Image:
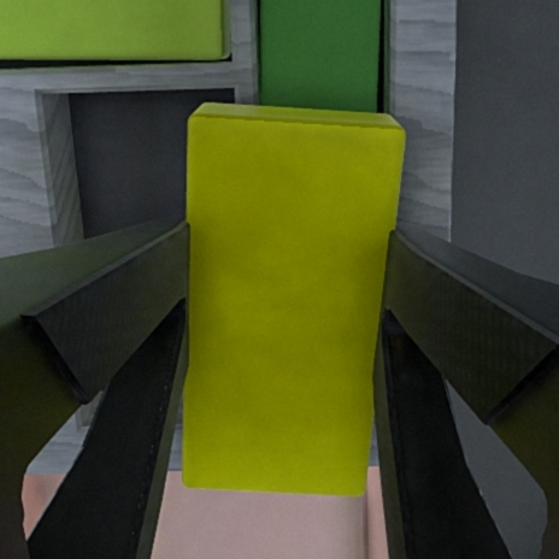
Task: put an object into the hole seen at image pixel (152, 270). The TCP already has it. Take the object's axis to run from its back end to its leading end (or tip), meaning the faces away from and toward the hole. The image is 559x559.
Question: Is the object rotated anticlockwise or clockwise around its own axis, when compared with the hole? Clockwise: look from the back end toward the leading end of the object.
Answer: Clockwise

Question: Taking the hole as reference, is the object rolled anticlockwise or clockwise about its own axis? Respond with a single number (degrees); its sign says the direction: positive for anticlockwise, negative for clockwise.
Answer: -5.4

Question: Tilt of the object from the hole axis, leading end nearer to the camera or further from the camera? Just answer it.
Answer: Nearer

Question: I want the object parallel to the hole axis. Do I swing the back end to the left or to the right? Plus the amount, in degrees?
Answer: Left, 1.3 degrees

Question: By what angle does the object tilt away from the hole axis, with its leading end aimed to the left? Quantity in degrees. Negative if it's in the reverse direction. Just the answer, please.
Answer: 1.3
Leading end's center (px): (285, 288)
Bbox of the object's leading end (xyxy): [192, 100, 393, 447]
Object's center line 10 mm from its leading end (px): (284, 316)
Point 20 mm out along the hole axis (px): (122, 316)
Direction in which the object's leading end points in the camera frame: [0.00, -0.29, 0.96]
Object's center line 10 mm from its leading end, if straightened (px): (284, 313)
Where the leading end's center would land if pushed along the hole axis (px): (286, 272)
